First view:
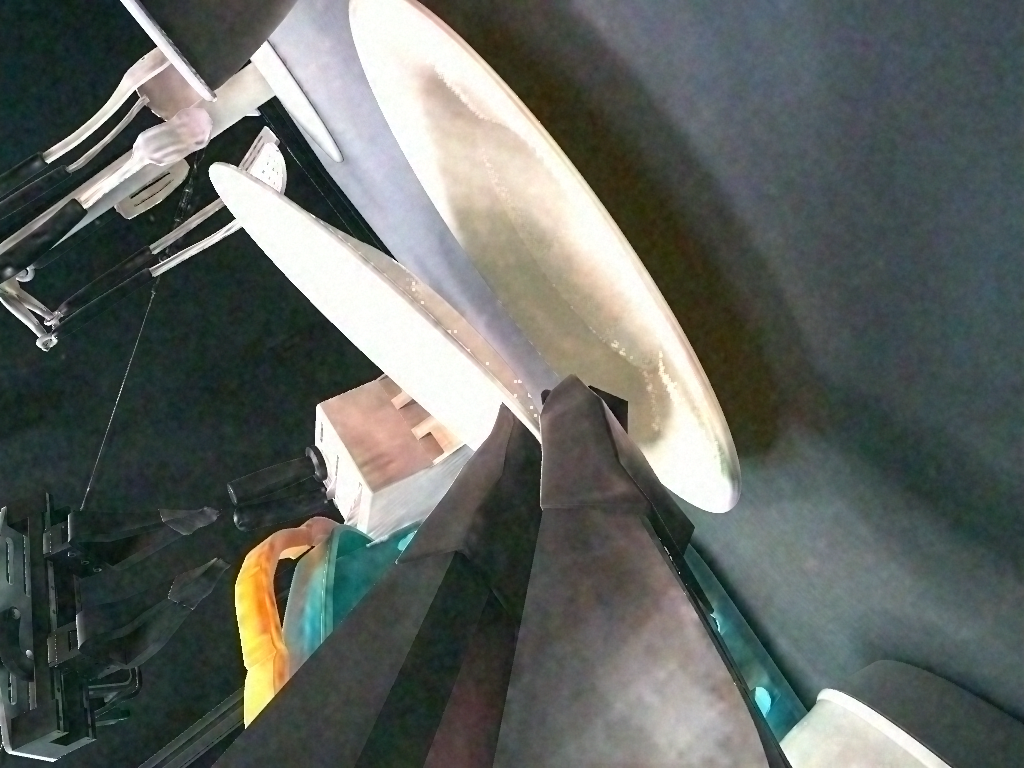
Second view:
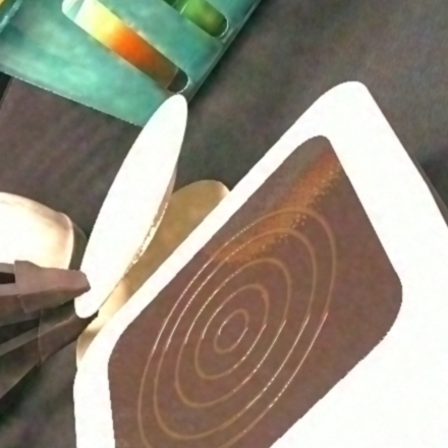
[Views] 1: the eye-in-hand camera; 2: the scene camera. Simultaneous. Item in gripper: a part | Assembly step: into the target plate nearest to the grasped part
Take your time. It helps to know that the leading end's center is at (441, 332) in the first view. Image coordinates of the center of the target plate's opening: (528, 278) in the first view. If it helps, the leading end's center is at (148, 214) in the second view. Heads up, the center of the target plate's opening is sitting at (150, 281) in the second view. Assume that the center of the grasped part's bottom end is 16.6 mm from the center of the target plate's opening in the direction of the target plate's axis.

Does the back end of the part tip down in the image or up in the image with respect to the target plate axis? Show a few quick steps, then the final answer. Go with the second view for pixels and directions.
Leading end at (148, 214)
10 mm back along its center line: (126, 203)
If it were straight, that would be at (129, 200)
The difference has a component of 4.2 px down in the image
At about 2.48 px/mm, that's 4.2 / 2.48 = 1.7 mm
Its back end leans asin(1.7 / 10) = 10° that way, so its leading end points up in the image
Final answer: down
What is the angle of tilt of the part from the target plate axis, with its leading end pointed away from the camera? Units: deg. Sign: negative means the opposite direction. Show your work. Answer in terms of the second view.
If it were straight, the part would be seen about 68° from end-on
It's seen about 77° from end-on
Its back end leans 77 - 68 = 9° farther from the camera, so its leading end points closer to the camera
Final answer: -9
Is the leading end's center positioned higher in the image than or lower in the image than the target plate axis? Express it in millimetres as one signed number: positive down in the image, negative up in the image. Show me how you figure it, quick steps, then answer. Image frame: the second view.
Leading end at (148, 214), target plate at (150, 281)
Gap along the axis ≈ 16.6 mm
Pushed straight in, it lands at (179, 235)
Its miss has a component of 54.3 px up in the image
Scale that way ≈ 2.46 px/mm
Offset = 54.3 / 2.46 = 22.1 mm
Final answer: -22.1
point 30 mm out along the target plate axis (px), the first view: (385, 385)
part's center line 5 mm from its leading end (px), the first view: (424, 351)
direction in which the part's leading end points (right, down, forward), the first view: [0.65, -0.73, 0.19]
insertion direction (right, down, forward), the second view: [0.80, 0.55, 0.24]
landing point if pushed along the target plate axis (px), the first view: (507, 283)
